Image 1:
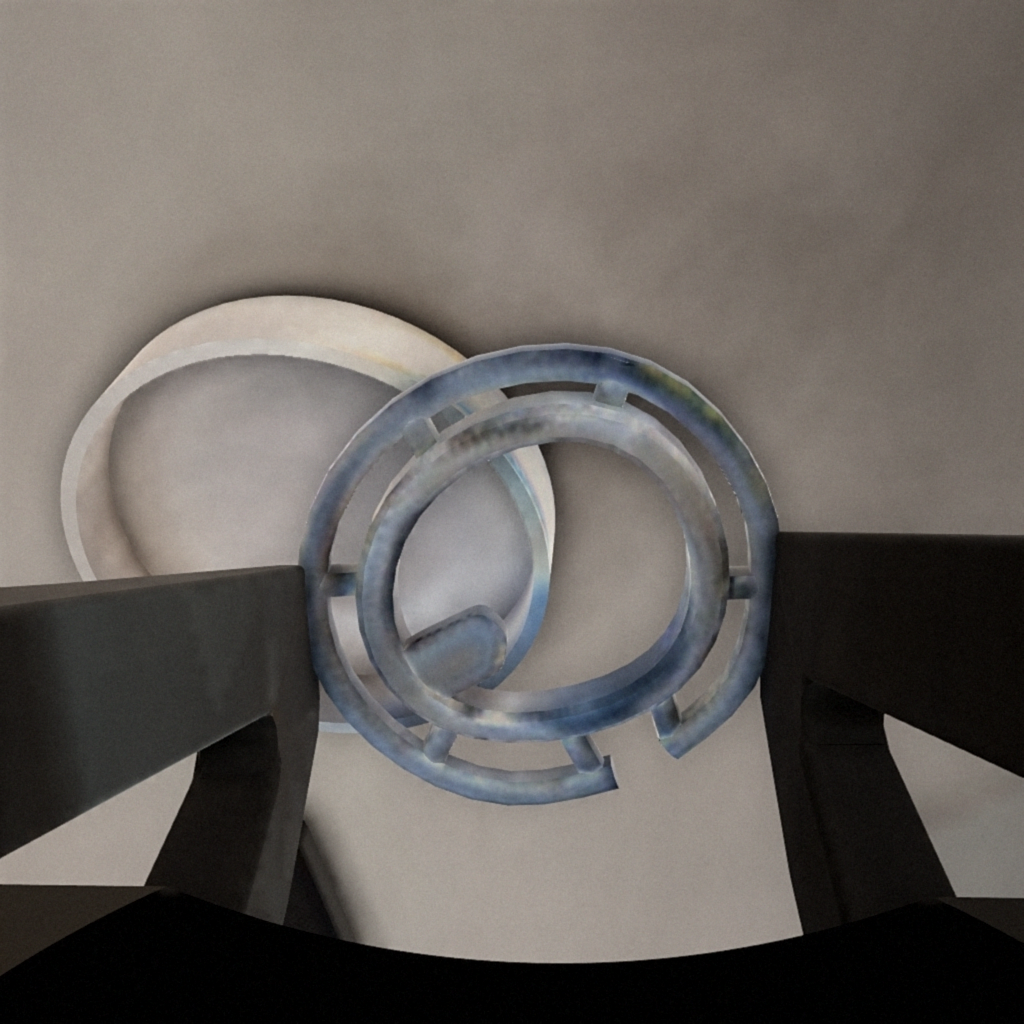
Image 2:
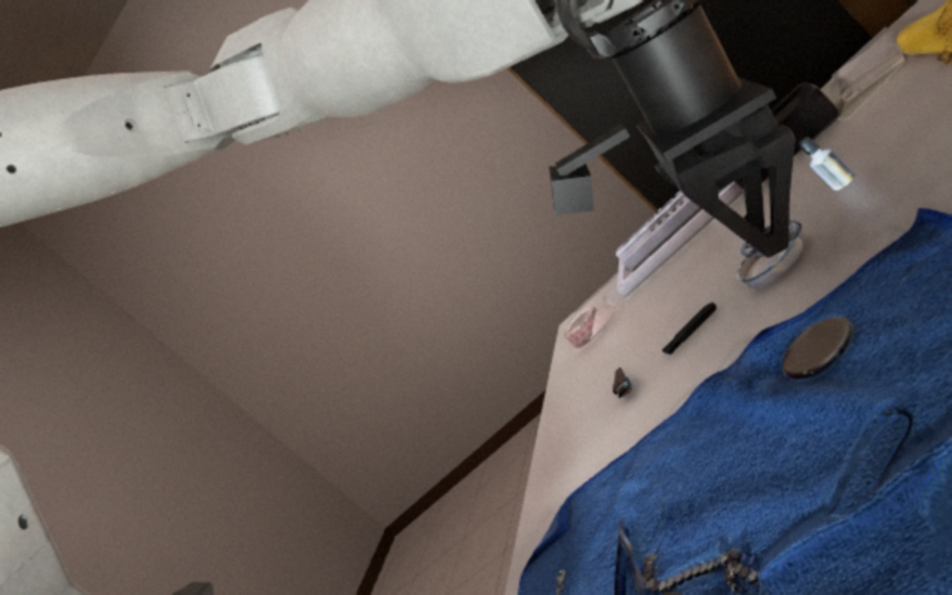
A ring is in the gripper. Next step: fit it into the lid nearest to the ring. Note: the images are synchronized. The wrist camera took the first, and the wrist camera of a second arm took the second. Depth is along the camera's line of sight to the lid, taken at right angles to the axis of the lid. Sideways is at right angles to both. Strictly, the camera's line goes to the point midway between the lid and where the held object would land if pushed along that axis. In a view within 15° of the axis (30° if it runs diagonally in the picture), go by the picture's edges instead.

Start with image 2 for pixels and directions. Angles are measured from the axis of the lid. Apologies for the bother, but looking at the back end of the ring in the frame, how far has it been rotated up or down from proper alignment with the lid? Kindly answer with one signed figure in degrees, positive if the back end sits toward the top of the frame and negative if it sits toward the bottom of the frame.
+14°
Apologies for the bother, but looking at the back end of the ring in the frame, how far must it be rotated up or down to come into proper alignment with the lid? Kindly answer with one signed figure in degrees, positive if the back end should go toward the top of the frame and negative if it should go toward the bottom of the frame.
-14°
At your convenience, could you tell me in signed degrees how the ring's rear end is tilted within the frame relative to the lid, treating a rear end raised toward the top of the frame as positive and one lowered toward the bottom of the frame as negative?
+14°
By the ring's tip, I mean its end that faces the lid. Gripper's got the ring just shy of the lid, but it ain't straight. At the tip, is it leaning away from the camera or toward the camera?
Away
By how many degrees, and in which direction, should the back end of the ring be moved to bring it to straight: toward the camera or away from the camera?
5°, away from the camera
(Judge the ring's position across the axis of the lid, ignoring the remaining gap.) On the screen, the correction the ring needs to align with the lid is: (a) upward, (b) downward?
(b) downward
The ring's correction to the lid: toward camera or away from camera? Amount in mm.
Away from camera, 24.8 mm.
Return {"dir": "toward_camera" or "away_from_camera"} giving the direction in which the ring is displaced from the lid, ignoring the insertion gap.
{"dir": "toward_camera"}
